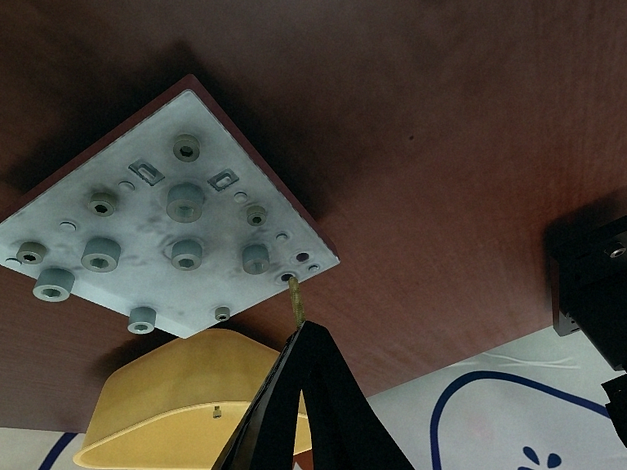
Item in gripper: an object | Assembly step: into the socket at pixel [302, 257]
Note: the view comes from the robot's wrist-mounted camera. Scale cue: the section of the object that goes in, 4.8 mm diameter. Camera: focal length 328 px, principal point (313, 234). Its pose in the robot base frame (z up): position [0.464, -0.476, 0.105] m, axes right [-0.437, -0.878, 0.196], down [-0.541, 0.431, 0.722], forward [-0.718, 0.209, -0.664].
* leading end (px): (292, 278)
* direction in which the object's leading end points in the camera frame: [-0.20, -0.72, 0.67]
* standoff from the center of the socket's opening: 10 mm
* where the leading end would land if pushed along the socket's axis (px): (289, 262)

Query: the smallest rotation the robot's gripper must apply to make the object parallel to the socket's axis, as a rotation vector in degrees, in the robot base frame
[0, 0, 0]

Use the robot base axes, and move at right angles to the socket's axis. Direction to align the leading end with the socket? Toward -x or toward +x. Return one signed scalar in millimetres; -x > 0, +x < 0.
1

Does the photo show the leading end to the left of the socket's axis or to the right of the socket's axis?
left

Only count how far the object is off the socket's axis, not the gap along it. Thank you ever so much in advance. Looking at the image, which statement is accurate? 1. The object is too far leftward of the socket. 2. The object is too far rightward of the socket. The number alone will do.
1

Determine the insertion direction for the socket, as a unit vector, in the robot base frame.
[0.00, 0.00, -1.00]

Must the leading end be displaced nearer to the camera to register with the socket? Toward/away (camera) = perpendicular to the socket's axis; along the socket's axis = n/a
yes
